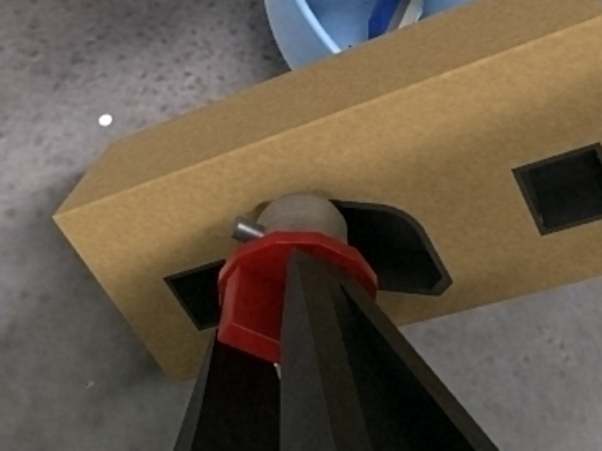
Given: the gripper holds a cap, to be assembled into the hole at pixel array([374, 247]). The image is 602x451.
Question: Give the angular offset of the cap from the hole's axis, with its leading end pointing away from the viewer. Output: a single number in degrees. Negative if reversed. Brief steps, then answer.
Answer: If it were straight, the cap would be seen about 39° from end-on
It's seen about 43° from end-on
Its tail end leans 43 - 39 = 4° away from the viewer, so its leading end points toward the viewer
=> -4

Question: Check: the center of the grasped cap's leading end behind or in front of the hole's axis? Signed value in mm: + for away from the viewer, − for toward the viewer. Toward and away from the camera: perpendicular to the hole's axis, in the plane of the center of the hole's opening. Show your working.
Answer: Leading end at [302, 219], hole at [374, 247]
Gap along the axis ≈ 1.9 mm
Pushed straight in, it lands at [304, 213]
Its miss has a component of 19.9 px toward the viewer
Scale that way ≈ 4.17 px/mm
Offset = 19.9 / 4.17 = 4.8 mm
=> -4.8
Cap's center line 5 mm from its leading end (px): [301, 238]
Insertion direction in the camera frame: [0.15, -0.41, 0.90]
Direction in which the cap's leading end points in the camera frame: [0.03, -0.51, 0.86]
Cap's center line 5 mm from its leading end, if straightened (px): [298, 236]
